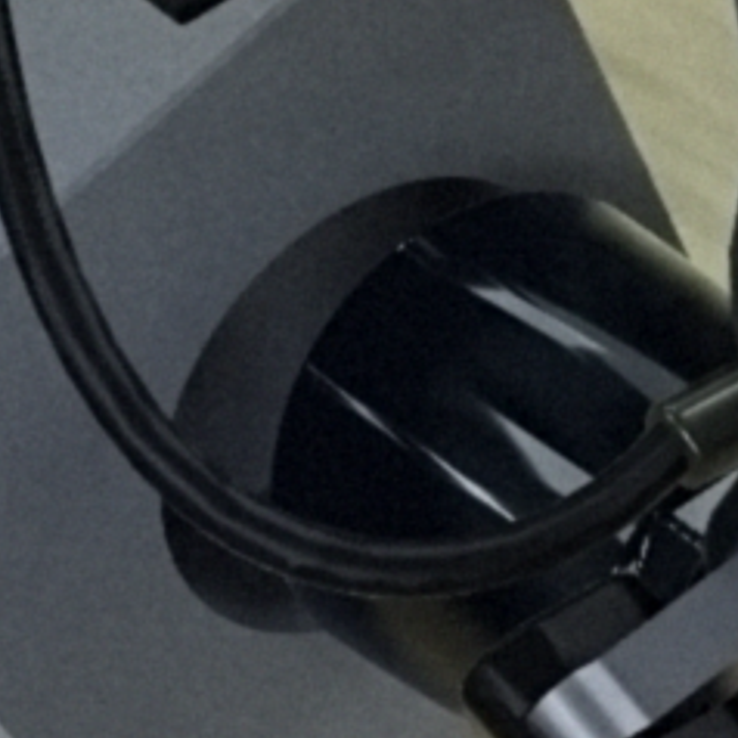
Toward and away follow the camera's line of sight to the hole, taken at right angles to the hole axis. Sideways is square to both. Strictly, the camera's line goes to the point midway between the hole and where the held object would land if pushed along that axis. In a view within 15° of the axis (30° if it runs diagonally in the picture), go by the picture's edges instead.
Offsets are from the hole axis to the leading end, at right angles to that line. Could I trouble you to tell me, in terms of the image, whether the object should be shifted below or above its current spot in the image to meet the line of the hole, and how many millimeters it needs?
Below, 7.8 mm
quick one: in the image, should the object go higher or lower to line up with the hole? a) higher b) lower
b
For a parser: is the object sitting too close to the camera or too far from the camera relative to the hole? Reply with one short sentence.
It is too far from the camera.
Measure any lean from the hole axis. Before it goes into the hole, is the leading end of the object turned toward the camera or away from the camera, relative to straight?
away
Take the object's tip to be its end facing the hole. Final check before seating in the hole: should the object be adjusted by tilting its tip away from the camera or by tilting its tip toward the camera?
It should be adjusted by tilting its tip 7° toward the camera.
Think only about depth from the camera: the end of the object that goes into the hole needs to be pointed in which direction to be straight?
Toward the camera
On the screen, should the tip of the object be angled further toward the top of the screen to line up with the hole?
Yes
